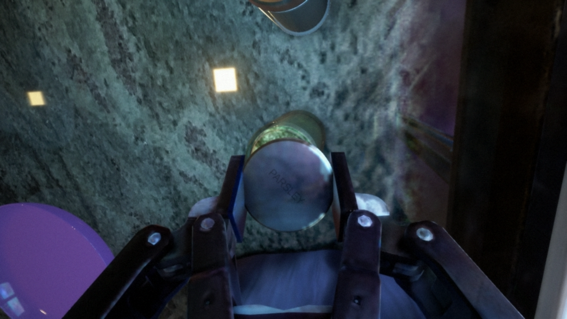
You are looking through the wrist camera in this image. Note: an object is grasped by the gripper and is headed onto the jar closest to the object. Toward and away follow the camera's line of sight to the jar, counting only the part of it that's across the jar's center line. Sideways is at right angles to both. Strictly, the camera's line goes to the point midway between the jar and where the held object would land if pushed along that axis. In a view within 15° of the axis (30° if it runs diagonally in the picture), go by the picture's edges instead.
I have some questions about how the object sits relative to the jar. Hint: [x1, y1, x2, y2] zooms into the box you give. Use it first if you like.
[220, 100, 370, 250]
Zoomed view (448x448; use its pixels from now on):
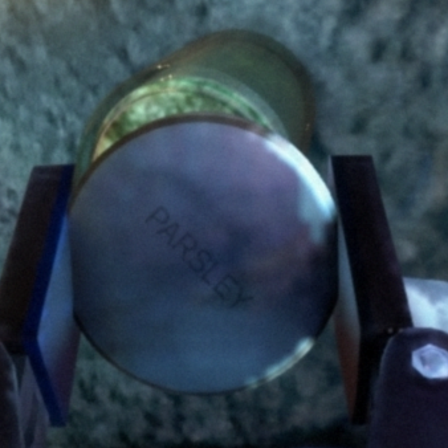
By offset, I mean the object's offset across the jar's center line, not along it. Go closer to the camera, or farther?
Closer.
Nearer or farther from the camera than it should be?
farther
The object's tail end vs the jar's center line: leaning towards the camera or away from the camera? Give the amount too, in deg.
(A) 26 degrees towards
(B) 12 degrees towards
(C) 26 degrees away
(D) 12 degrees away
B
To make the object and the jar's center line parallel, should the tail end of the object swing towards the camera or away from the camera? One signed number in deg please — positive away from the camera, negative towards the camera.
+12
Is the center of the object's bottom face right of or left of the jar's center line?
Right
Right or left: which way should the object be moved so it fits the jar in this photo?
left
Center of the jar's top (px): (177,188)
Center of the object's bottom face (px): (202,243)
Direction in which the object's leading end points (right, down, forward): [0.05, -0.11, 0.99]
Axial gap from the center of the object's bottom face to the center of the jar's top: 13.1 mm
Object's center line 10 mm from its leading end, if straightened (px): (191,265)
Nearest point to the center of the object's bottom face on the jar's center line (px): (161,209)
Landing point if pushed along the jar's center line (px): (215,219)
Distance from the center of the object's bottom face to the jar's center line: 9.0 mm
